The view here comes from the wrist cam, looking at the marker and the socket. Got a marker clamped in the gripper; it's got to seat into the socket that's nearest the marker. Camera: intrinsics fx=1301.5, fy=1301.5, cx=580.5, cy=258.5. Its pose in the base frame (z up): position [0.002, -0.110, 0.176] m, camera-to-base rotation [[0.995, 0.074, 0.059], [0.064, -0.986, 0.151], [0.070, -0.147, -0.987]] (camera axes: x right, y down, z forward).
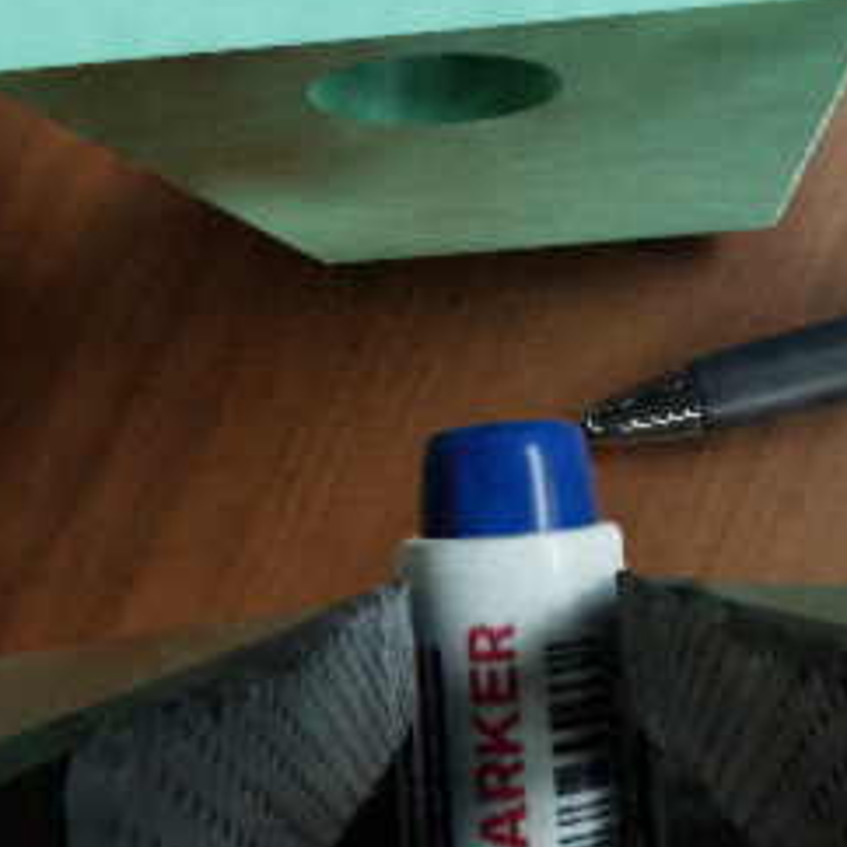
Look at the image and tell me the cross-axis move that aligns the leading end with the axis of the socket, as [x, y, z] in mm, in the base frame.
[-3.2, -0.4, 2.0]
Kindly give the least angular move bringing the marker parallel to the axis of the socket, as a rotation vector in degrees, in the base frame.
[1, 0, 0]
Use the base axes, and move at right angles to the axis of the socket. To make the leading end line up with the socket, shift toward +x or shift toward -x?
-x
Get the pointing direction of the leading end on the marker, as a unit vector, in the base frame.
[-0.14, 0.99, -0.01]
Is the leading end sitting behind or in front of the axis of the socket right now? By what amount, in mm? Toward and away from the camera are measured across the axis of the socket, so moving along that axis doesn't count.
Behind, 2.0 mm
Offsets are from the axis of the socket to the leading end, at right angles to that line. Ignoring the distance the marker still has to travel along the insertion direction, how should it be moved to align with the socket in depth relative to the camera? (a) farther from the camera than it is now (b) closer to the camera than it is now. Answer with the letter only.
b
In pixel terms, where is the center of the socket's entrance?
[437, 92]
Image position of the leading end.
[501, 423]
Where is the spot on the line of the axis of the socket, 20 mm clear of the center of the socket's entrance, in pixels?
[453, 361]
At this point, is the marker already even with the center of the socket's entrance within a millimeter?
No
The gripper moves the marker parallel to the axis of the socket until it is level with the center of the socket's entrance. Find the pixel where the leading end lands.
[481, 97]
